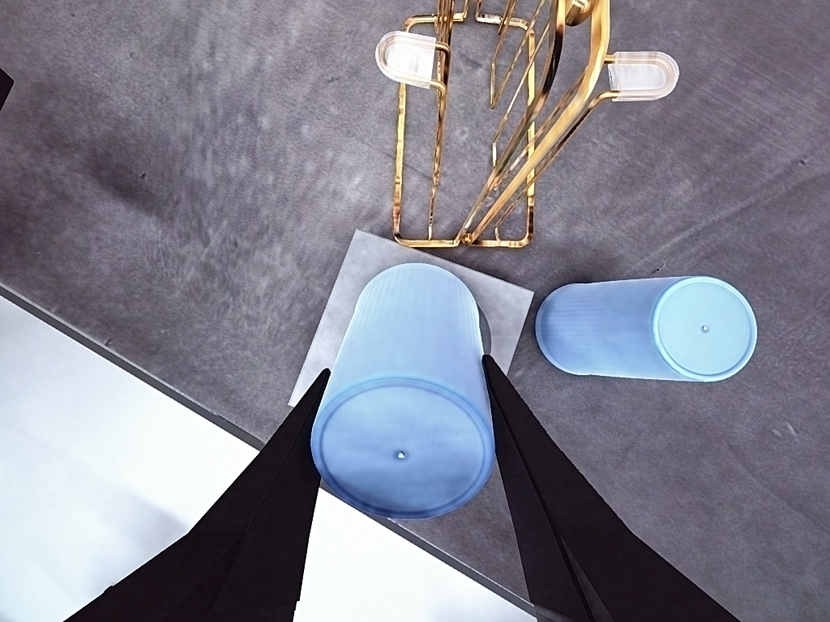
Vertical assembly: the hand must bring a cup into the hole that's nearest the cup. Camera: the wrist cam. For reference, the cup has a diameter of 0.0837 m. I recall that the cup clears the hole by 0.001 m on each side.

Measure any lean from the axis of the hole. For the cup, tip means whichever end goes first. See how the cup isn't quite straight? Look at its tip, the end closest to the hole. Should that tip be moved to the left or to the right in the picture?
Left
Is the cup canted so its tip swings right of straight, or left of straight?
Right
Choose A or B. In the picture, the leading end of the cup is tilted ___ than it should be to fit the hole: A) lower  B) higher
B
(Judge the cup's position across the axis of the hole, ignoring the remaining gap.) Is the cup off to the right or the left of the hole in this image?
The left
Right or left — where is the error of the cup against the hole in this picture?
Left
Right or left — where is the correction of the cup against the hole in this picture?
Right
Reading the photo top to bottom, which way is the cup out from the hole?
Toward the top
